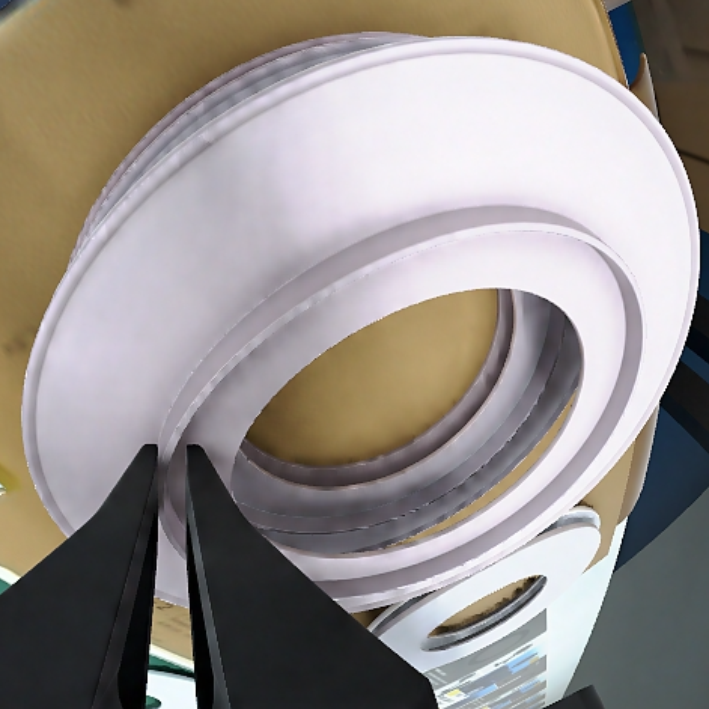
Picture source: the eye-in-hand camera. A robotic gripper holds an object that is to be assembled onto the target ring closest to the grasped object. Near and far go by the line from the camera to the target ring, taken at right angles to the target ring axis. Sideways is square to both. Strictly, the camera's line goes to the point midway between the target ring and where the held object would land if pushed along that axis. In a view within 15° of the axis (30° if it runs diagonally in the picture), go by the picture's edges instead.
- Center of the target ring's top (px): [395, 395]
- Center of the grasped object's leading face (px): [422, 452]
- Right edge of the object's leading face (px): [690, 250]
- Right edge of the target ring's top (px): [565, 262]
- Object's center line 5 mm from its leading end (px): [429, 466]
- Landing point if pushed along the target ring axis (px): [388, 397]
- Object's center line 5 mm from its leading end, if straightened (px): [430, 465]
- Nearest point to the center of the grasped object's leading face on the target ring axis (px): [429, 449]
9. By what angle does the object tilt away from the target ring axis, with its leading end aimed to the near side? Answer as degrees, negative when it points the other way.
2
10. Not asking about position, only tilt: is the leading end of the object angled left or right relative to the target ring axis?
Right
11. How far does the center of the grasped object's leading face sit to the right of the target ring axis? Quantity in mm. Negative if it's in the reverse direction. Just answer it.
-2.0
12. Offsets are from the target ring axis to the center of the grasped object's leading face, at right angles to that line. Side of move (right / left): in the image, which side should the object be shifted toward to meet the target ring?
Right
